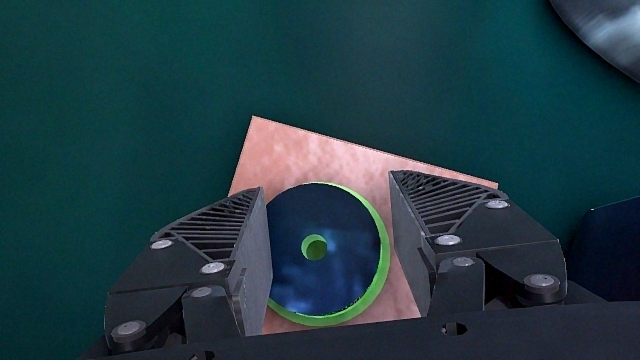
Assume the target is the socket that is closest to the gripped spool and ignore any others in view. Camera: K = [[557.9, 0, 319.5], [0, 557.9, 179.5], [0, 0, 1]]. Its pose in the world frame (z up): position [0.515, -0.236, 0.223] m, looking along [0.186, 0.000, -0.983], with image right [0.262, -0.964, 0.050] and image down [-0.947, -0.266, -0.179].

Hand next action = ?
Swing the gripped spool's back end 7° to the right and 3° toward the bottom of the picture, pivoting on its lower end. Then guide it straight in.
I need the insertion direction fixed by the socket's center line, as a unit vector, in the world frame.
[0.00, 0.00, -1.00]
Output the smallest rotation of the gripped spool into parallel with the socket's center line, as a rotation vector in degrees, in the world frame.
[8, -1, 0]
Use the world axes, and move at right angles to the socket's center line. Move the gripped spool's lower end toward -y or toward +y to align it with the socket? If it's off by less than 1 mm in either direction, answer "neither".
neither
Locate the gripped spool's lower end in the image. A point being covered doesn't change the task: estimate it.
(318, 252)
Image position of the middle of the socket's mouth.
(319, 252)
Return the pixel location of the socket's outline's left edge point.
(255, 252)
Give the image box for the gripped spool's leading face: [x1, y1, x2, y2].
[257, 192, 379, 314]
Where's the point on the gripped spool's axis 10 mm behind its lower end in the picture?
(315, 248)
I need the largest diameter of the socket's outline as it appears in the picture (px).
128
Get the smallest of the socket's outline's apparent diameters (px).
126
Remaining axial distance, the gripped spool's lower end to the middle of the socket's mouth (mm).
Can't tell exactly when looking along the axis: about 0 to 18 mm. A side view would help.
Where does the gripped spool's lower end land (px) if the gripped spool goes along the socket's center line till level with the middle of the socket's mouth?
(317, 252)
